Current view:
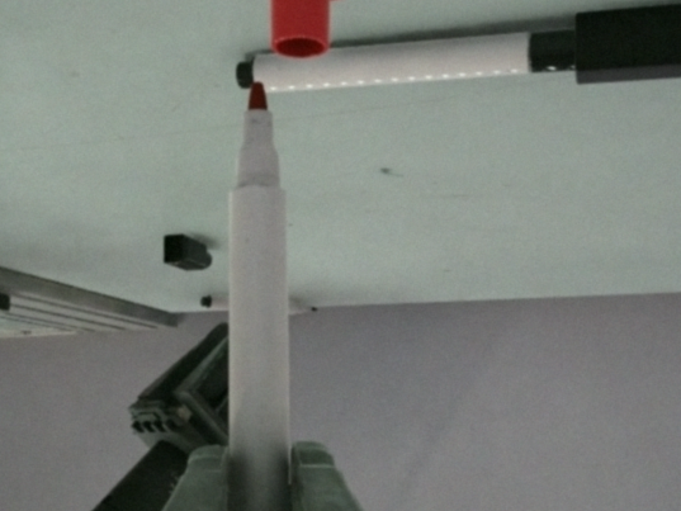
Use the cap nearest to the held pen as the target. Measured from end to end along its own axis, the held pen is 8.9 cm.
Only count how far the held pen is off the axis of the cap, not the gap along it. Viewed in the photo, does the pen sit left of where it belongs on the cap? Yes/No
Yes

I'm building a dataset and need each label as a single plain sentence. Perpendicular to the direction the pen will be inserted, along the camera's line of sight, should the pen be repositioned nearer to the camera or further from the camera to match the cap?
It should be repositioned nearer to the camera.
